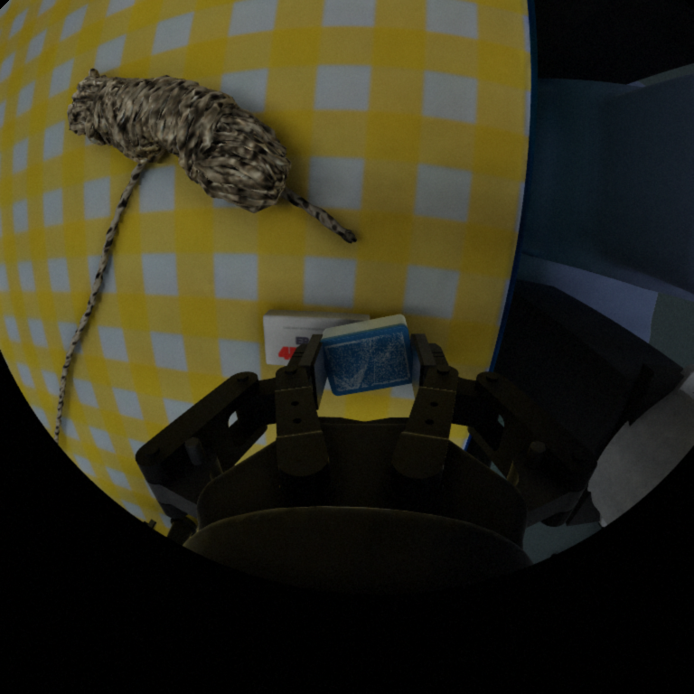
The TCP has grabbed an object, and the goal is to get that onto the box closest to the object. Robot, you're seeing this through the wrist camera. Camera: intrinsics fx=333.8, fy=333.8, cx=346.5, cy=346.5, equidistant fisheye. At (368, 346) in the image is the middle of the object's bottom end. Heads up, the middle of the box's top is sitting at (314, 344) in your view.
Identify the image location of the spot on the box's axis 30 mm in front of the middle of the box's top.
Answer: (304, 369)

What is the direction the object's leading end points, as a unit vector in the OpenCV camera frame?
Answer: [0.07, -0.41, 0.91]

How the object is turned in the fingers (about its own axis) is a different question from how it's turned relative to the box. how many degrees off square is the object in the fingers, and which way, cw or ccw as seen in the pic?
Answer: 11° ccw

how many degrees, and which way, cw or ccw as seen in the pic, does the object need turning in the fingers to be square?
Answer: 11° cw

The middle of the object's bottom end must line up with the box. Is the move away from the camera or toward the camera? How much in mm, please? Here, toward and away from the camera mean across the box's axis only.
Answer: Away, 8.5 mm

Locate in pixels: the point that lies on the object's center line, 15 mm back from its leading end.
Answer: (368, 359)

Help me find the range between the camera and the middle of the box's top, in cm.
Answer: 18.5 cm

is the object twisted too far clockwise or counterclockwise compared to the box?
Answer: counterclockwise

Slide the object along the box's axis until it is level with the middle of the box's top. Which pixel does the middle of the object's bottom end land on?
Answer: (369, 342)

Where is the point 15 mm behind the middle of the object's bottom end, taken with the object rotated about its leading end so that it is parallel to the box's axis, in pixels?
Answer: (368, 359)
